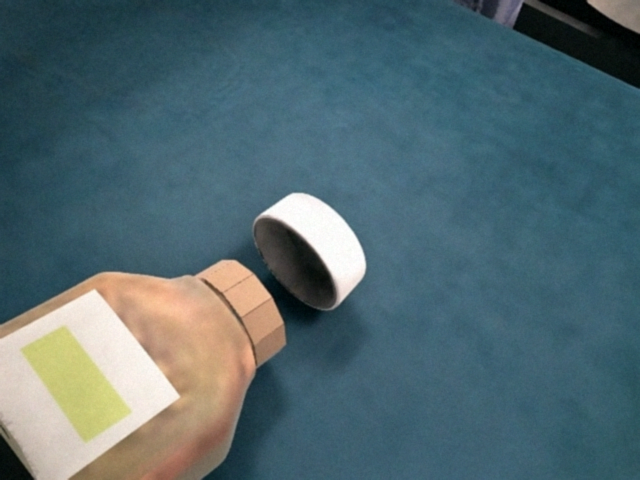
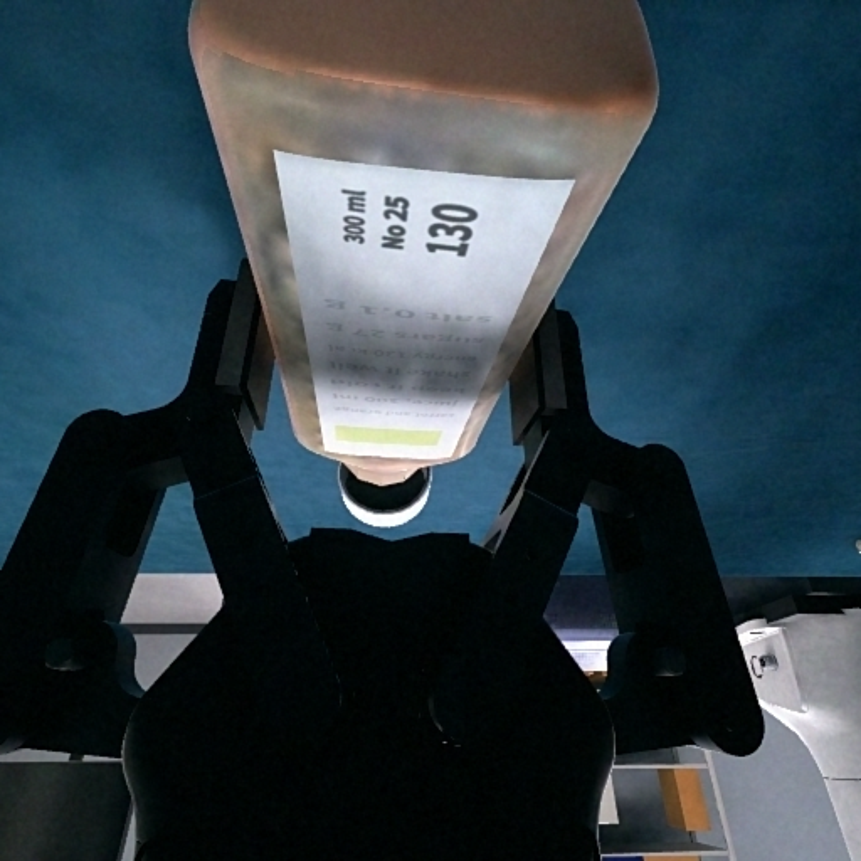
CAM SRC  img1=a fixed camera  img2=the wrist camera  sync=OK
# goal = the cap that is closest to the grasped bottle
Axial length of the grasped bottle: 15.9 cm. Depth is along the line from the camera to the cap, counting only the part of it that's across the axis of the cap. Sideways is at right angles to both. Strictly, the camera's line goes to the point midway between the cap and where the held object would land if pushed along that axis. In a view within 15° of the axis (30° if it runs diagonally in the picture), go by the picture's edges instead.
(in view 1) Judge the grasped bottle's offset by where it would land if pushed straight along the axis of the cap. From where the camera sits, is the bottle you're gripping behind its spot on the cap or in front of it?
Behind

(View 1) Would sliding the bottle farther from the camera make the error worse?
Yes

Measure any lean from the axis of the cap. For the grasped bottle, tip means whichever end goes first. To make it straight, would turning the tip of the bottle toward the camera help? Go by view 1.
Yes

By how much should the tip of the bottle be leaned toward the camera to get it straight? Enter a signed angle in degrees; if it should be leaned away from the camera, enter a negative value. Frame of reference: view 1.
6°

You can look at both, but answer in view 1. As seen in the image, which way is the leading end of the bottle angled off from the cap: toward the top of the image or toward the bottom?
bottom

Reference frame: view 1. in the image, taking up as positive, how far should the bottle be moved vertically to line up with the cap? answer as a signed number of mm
+0.8 mm
